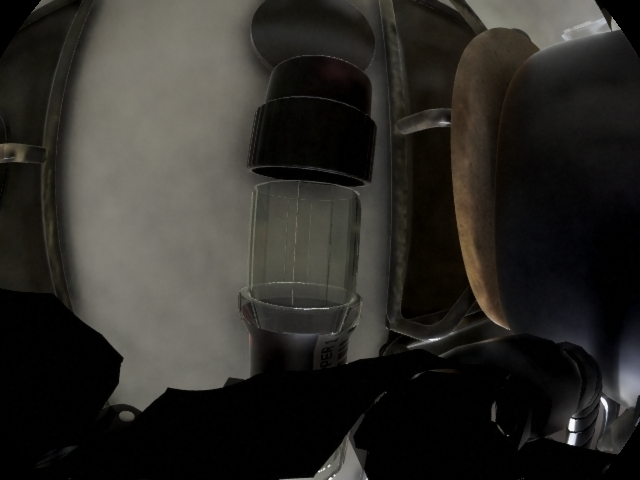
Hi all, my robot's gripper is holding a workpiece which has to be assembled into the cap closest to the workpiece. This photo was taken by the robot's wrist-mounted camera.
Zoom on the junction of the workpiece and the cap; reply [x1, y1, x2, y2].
[80, 90, 420, 430]
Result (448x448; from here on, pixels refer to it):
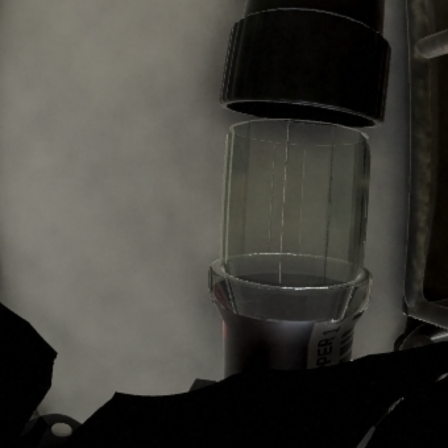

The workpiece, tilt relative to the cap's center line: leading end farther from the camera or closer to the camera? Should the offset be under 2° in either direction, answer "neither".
farther

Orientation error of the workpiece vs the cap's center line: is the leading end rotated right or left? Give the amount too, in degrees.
3° left

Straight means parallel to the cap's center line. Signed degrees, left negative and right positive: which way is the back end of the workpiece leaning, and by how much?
+3°

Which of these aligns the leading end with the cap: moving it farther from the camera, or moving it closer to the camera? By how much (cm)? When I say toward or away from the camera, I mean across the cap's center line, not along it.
Hard to tell from this view: probably between 0.3 cm closer and 1.0 cm farther. I'd look again from closer, or from another side.

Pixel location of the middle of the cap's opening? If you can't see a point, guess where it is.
(300, 115)

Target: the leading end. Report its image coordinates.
(298, 134)

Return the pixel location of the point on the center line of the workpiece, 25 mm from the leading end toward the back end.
(293, 230)

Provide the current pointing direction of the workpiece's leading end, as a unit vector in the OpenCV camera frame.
[0.06, -1.00, -0.01]

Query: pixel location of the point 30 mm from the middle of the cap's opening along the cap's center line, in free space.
(287, 227)

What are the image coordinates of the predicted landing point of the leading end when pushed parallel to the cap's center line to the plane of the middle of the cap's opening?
(301, 115)
